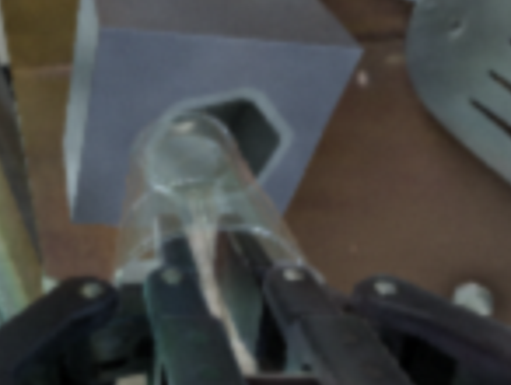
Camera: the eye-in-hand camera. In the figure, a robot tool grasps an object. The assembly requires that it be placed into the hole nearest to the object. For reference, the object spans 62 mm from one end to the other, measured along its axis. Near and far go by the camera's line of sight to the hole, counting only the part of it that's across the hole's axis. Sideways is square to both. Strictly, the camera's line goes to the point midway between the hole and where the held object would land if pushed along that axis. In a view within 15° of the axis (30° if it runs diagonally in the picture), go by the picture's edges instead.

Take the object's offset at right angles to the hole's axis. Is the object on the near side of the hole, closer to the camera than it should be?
Yes
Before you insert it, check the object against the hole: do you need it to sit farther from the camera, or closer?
Farther
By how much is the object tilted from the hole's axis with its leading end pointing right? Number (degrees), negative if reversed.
5
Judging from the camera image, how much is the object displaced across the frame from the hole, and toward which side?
10.9 mm toward the left
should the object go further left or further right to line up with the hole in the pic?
further right
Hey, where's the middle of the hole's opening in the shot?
[215, 153]
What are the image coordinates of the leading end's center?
[181, 152]
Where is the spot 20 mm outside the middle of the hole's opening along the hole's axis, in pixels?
[230, 190]
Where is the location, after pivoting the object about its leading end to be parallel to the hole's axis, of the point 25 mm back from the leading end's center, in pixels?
[197, 200]
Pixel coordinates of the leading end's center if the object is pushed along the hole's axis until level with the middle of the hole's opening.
[180, 147]
